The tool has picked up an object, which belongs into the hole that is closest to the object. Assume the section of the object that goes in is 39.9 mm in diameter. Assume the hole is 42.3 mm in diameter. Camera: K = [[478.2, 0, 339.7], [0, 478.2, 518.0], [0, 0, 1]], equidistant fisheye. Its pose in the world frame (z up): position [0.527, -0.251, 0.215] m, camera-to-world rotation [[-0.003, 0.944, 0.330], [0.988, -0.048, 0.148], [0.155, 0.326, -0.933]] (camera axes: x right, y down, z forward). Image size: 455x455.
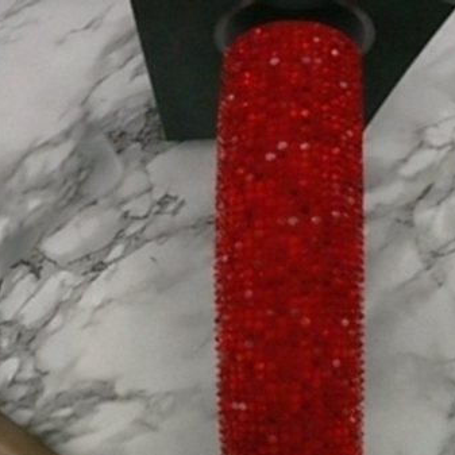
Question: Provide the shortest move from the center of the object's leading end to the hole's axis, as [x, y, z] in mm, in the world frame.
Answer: [0.0, 0.4, -2.0]
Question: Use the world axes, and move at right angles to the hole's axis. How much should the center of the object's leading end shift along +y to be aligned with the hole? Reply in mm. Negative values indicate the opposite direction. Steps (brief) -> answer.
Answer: Move right ≈ 0.3 mm, along [0.00, 1.00, 0.05]
Move farther from the camera ≈ 2.0 mm, along [0.00, 0.05, -1.00]
y: 0.3 × 1.0 + 2.0 × 0.05 = 0.4 mm
Answer: 0.4
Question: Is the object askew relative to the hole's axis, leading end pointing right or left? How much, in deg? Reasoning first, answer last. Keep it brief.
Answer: Leading end at (292, 53)
50 mm back along its center line: (289, 197)
If it were straight, that would be at (288, 196)
The difference has a component of 1.4 px right
At about 3.75 px/mm, that's 1.4 / 3.75 = 0.4 mm
Its back end leans asin(0.4 / 50) = 0° that way
Answer: 0°
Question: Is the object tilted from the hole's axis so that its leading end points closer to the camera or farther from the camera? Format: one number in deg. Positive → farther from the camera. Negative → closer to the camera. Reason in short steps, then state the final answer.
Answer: If it were straight, the object would be seen about 54° from end-on
It's seen about 54° from end-on
Its back end leans 54 - 54 = 0°
Answer: 0
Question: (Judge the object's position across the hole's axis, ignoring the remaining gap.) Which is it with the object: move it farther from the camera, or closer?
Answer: Move it farther from the camera, 2.0 mm.
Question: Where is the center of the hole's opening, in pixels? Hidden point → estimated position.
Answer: (294, 36)
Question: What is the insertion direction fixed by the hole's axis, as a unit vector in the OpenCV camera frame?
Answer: [0.00, -0.94, -0.33]
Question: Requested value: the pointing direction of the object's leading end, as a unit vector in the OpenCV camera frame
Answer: [0.00, -0.94, -0.34]
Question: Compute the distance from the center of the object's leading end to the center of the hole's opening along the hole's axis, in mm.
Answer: 9.0 mm
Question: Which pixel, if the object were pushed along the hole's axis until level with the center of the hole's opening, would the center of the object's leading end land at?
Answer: (293, 33)
